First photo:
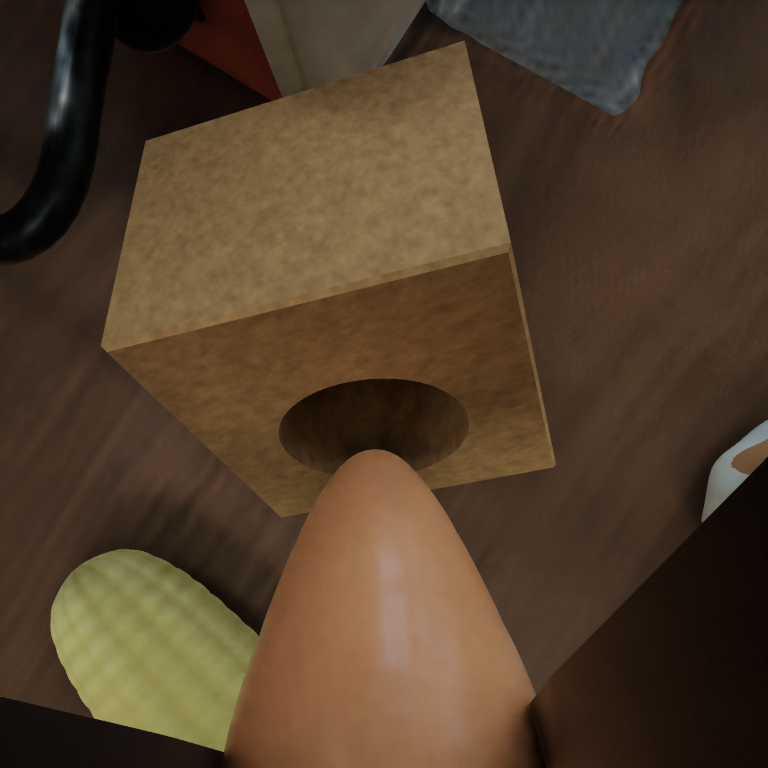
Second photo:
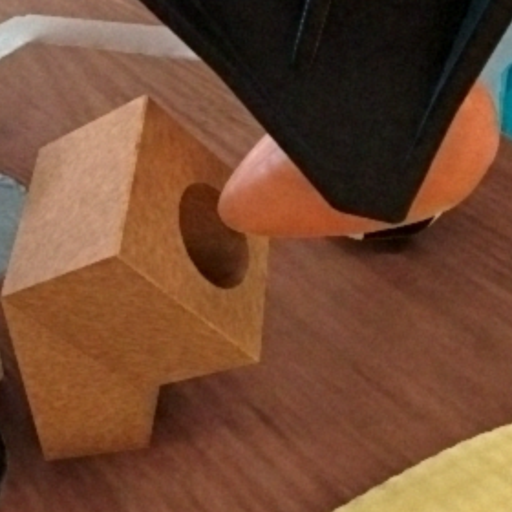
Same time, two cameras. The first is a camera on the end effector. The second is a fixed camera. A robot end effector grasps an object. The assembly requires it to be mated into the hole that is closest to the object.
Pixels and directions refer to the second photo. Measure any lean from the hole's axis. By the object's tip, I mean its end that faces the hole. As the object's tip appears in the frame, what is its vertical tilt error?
Tip tilted down
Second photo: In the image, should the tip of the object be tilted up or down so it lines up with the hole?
up
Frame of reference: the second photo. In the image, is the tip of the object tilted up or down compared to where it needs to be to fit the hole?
down
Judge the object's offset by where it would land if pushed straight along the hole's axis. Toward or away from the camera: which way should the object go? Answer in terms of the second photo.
Away from the camera
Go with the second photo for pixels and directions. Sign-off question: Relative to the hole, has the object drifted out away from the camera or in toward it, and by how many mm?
In toward the camera, 2 mm
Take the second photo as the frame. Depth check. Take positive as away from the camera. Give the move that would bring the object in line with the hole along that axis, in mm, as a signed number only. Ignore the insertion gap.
+2
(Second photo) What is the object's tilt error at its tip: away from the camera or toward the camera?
The tip is off by 2° away from the camera.
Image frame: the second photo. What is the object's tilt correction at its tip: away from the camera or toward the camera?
The tip needs 2° toward the camera.
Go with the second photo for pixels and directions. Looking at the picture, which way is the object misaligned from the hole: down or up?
Up
